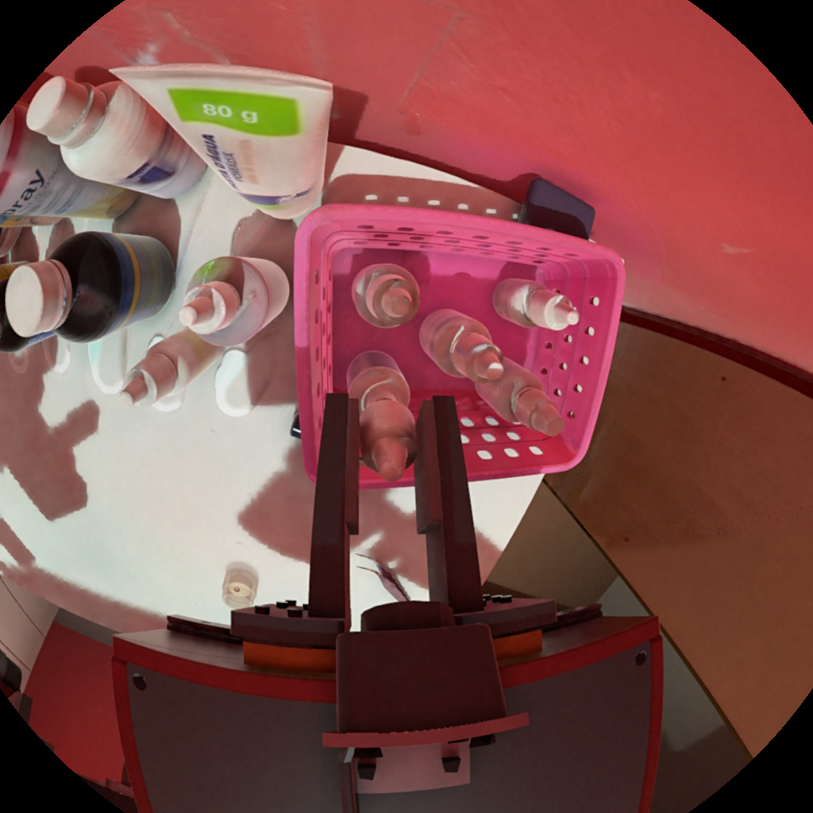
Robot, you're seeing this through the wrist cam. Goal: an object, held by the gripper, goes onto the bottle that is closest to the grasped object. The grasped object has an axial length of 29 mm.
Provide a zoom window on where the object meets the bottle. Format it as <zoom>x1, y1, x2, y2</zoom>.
<zoom>290, 330, 460, 500</zoom>
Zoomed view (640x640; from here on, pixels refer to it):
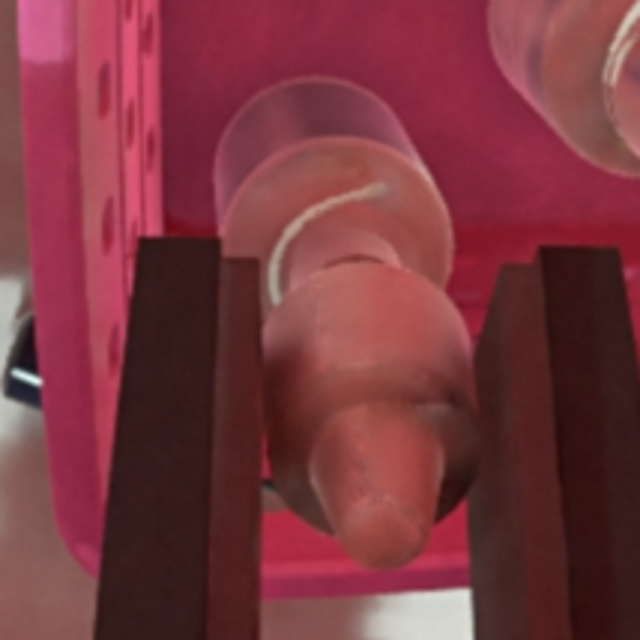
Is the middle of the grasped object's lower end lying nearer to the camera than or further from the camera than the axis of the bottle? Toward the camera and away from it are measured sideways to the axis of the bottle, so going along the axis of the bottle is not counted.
Nearer
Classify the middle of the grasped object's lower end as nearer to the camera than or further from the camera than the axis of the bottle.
Nearer
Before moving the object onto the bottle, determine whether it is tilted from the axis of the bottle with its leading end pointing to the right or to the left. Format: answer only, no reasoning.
Right
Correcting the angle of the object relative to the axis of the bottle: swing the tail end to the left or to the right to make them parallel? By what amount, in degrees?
5° right
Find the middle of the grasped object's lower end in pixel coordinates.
(363, 358)
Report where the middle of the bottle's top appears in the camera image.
(354, 309)
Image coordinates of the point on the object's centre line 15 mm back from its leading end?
(373, 440)
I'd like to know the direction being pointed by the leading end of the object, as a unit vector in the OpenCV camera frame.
[-0.10, -0.41, 0.91]
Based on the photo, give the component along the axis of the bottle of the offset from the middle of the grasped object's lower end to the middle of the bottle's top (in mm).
28.3
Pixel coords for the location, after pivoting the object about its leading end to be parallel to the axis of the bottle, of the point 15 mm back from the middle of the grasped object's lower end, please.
(387, 438)
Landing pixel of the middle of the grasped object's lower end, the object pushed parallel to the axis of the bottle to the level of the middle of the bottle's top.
(331, 246)
